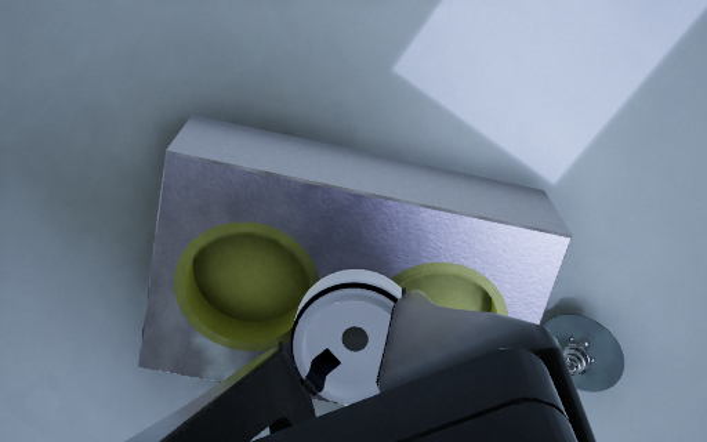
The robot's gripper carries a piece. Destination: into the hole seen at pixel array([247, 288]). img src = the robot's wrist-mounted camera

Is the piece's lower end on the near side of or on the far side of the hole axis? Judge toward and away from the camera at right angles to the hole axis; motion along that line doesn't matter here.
far side

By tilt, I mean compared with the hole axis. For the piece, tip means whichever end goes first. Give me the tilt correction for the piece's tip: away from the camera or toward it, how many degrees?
Toward the camera, 10°

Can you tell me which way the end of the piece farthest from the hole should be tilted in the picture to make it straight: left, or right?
Right

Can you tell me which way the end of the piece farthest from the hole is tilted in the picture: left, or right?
Left
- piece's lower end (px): (356, 327)
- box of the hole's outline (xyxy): [184, 232, 309, 342]
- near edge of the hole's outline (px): (253, 232)
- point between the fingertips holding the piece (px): (353, 346)
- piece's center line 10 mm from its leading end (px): (354, 344)
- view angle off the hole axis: 30°
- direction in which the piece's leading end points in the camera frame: [0.05, -0.22, 0.97]
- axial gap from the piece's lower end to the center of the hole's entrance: 5.4 mm
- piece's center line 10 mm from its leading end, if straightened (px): (356, 352)
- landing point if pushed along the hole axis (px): (356, 314)
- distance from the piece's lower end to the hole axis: 25.4 mm
